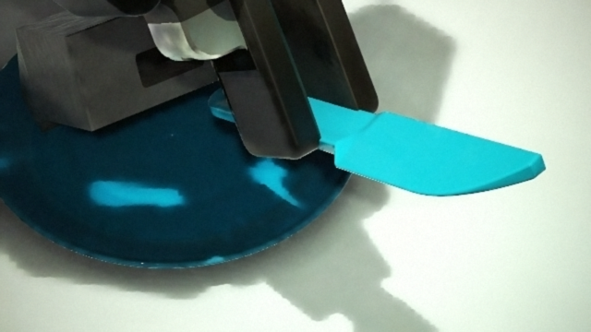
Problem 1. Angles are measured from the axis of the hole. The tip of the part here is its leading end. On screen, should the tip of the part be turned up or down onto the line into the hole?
down
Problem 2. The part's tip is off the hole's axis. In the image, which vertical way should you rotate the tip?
Down
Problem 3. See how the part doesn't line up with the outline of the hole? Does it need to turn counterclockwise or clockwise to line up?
clockwise
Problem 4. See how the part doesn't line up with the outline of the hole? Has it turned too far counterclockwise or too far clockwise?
counterclockwise
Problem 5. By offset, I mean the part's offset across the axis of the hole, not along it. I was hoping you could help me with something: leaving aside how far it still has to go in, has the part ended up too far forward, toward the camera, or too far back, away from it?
forward
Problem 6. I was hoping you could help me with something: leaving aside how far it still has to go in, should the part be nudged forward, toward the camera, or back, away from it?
back
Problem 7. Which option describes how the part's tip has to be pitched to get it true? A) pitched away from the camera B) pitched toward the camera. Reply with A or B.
A
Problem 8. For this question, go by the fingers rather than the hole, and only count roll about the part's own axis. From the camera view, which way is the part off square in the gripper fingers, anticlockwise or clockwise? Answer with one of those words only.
anticlockwise
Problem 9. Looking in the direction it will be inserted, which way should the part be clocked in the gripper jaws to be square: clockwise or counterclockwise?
Clockwise
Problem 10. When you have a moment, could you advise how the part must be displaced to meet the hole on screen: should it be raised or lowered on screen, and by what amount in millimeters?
Raised, 6.1 mm
